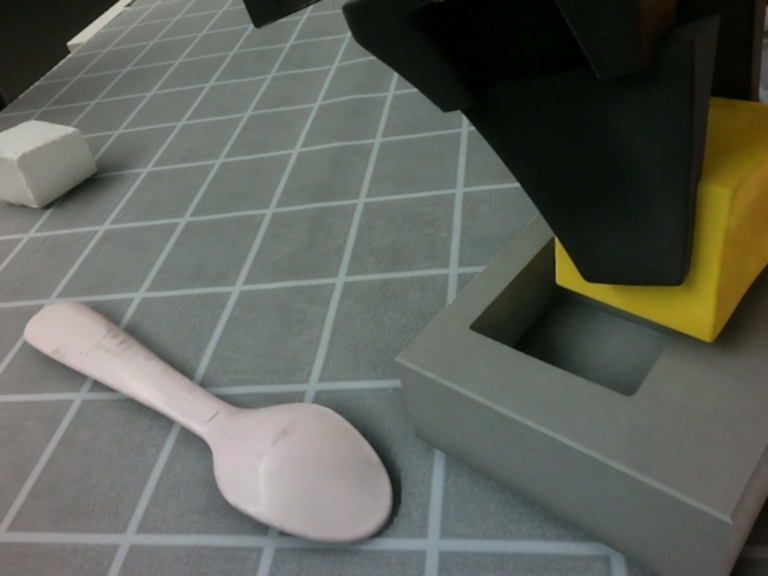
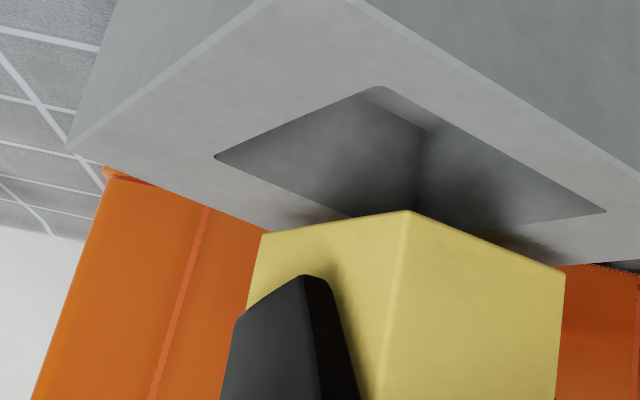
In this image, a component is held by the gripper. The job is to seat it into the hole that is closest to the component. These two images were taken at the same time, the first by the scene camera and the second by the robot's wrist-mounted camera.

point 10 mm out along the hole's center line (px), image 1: (586, 272)
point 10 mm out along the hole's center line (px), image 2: (382, 250)
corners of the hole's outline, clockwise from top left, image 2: (209, 156), (377, 81), (609, 212), (407, 242)
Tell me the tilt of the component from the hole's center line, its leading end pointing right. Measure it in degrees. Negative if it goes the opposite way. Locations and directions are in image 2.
-3
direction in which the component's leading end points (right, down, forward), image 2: [0.17, -0.95, 0.27]
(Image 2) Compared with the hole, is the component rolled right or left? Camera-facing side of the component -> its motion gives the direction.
right
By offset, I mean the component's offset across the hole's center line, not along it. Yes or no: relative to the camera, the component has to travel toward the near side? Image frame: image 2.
Yes
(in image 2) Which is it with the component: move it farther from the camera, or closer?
Move it closer to the camera, 17.7 mm.
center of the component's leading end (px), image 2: (408, 251)
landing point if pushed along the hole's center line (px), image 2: (412, 225)
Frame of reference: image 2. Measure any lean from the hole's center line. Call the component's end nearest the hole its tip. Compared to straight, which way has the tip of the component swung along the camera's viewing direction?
Toward the camera
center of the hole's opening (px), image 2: (395, 182)
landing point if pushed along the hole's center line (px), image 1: (663, 286)
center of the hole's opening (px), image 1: (586, 306)
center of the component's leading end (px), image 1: (664, 271)
